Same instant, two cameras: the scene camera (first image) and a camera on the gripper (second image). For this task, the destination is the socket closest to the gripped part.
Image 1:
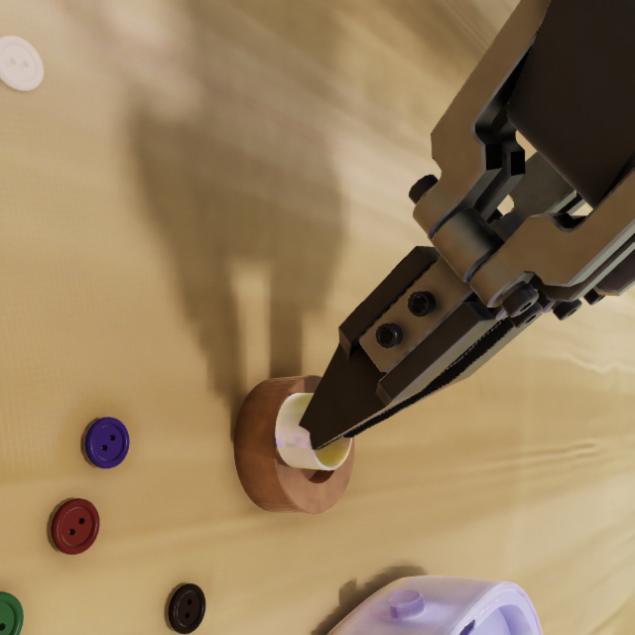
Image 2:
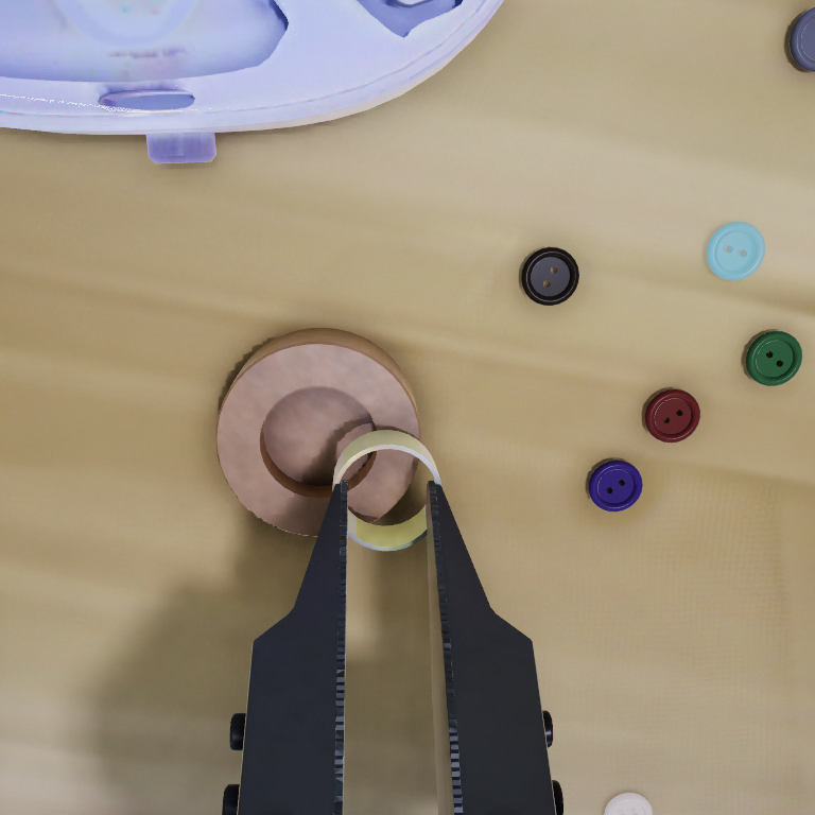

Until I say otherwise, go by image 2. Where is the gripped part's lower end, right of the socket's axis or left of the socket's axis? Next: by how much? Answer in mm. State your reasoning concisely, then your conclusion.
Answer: Leading end at (385, 480), socket at (318, 443)
Gap along the axis ≈ 3.4 mm
Pushed straight in, it lands at (385, 474)
Its miss has a component of 67.5 px right
Scale that way ≈ 5.27 px/mm
Offset = 67.5 / 5.27 = 12.8 mm
=> 12.8 mm right
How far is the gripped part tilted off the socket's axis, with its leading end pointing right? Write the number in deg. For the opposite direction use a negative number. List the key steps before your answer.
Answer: Leading end at (385, 480)
10 mm back along its center line: (387, 496)
If it were straight, that would be at (387, 500)
The difference has a component of 0.5 px right
At about 5.66 px/mm, that's 0.5 / 5.66 = 0.1 mm
Its back end leans asin(0.1 / 10) = 1° that way, so its leading end points left
=> -1
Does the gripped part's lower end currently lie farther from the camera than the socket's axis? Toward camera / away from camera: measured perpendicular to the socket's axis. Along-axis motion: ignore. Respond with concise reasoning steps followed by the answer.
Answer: Image 2: leading end at (385, 480), socket at (318, 443)
Image 1: leading end at (298, 429), socket at (318, 443)
Let g be the gap along the axis, d the offset away from image 2's camera, and s the offset to the right in image 2
s ≈ 12.8 mm
In image 2 it looks 5.0 mm out along the axis: 0.31 g + 0.94 d - 0.12 s = 5.0
In image 1 it looks -5.2 mm out along the axis: 0.81 g - 0.09 d - 0.58 s = -5.2
Solving: g = 3.4 mm, d = 5.8 mm
=> Yes
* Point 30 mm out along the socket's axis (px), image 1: (412, 441)
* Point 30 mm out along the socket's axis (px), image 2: (309, 503)
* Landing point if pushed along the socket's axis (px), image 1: (288, 430)
